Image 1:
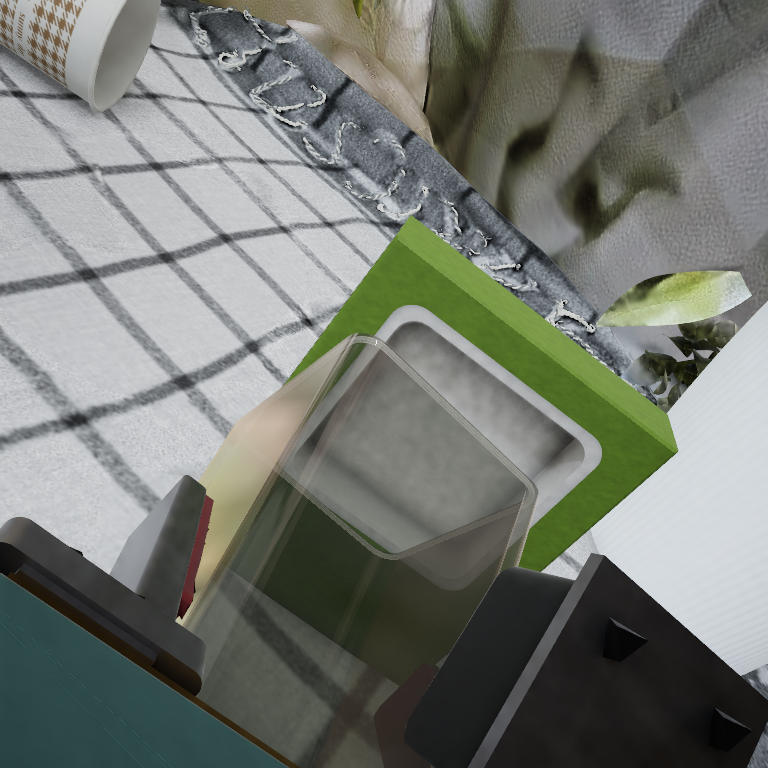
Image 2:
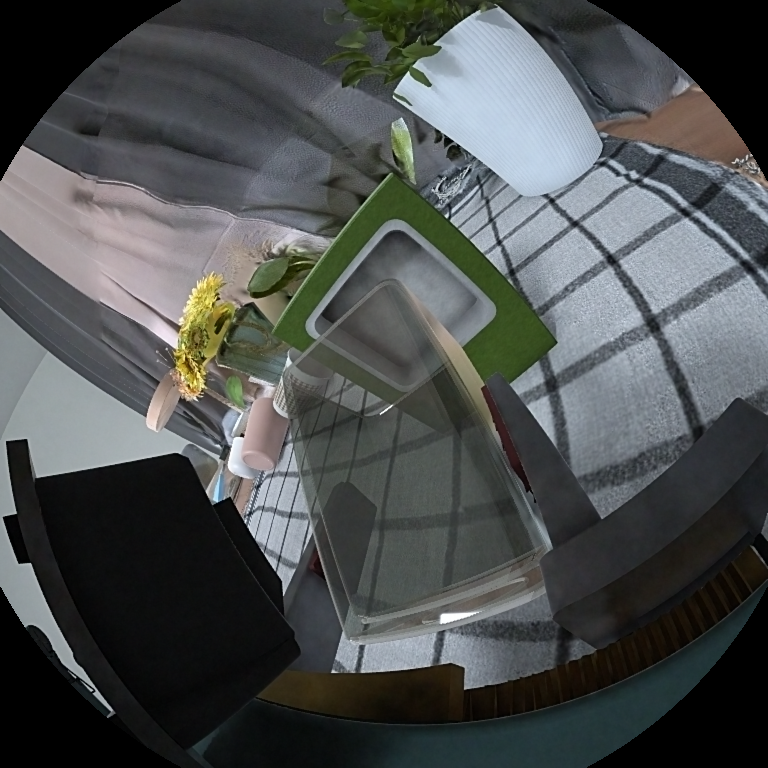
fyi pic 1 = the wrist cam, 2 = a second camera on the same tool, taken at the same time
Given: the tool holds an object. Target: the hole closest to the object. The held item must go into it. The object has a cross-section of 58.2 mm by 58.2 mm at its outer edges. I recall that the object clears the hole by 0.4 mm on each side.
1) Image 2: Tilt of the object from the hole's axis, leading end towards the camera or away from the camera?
towards
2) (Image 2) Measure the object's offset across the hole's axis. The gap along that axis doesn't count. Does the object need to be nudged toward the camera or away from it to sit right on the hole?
Toward it
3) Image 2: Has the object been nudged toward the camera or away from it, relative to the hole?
Away from it
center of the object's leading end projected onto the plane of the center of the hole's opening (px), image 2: (377, 337)
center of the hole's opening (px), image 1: (432, 459)
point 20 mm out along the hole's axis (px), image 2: (406, 341)
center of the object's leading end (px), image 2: (378, 363)
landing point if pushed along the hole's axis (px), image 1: (393, 422)
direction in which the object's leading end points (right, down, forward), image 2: [-0.30, -0.73, 0.61]
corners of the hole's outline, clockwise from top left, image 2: (394, 223), (492, 311), (406, 389), (309, 328)
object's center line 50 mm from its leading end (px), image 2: (424, 474)
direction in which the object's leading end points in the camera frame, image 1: [0.32, -0.63, 0.70]
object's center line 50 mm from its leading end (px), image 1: (294, 639)
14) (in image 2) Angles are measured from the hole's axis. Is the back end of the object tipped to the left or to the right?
right
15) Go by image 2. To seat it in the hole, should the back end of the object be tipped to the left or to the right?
left
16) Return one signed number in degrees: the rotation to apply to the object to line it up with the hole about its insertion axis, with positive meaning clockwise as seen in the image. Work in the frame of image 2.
-10.2
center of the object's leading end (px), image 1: (378, 460)
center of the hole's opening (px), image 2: (402, 318)
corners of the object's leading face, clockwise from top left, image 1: (226, 428), (366, 322), (550, 496), (388, 563)
